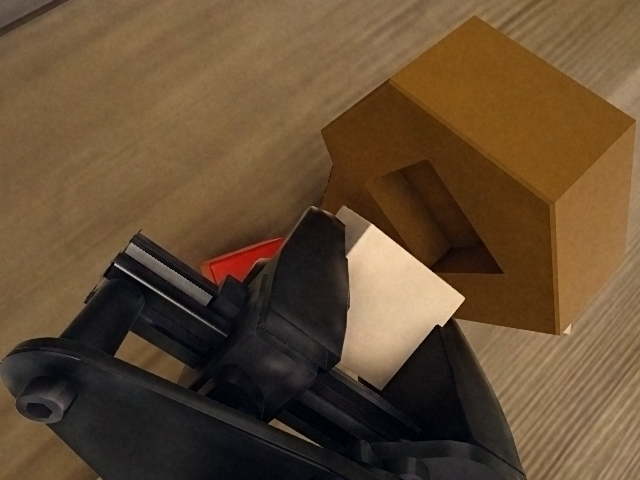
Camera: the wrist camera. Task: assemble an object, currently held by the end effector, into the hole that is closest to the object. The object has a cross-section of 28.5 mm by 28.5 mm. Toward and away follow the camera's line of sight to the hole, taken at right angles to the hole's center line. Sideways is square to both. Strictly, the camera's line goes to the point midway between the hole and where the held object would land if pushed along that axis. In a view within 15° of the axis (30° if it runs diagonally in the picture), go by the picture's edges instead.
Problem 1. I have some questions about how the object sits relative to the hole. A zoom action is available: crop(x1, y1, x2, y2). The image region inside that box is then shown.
crop(250, 60, 530, 340)
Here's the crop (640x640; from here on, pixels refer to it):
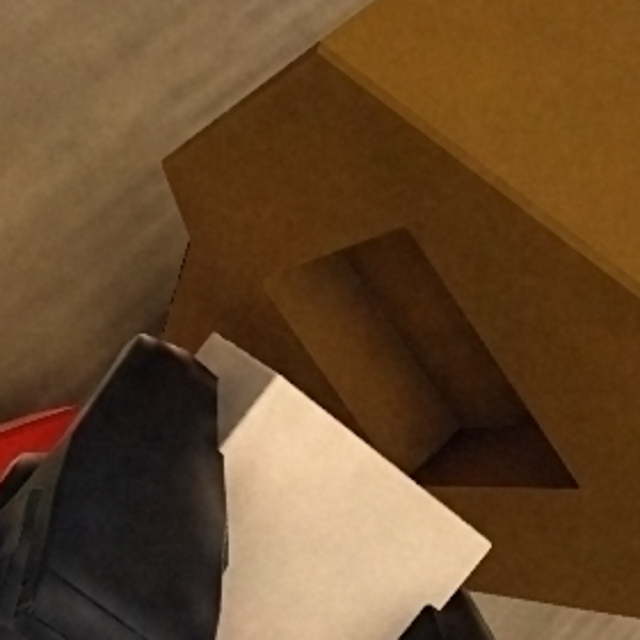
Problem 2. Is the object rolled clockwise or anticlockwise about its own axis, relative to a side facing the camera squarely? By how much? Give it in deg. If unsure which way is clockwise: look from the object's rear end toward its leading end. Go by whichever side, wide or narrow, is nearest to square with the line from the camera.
23 degrees clockwise
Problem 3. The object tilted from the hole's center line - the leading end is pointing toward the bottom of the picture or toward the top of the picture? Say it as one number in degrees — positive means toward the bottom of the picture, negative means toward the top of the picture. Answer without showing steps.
-9
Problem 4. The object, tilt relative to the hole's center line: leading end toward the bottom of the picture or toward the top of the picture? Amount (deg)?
9 degrees up
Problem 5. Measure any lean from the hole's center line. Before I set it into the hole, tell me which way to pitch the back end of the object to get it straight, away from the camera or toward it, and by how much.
Toward the camera by 23°
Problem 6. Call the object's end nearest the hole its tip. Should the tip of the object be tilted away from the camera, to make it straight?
Yes
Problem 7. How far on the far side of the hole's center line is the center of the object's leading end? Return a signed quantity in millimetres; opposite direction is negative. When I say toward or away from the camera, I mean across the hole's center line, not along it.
0.0
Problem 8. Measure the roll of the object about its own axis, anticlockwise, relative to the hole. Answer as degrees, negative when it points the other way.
-3
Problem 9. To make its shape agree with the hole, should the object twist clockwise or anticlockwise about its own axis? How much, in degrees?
3 degrees anticlockwise
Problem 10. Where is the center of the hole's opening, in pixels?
[403, 374]
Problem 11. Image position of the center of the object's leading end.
[342, 428]
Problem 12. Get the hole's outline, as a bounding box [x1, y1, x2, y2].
[258, 225, 581, 488]
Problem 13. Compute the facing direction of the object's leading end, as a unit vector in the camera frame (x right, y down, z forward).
[0.61, -0.79, -0.07]
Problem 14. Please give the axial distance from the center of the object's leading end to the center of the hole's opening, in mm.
9.8
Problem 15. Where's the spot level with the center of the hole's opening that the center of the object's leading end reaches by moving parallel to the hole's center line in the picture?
[402, 373]
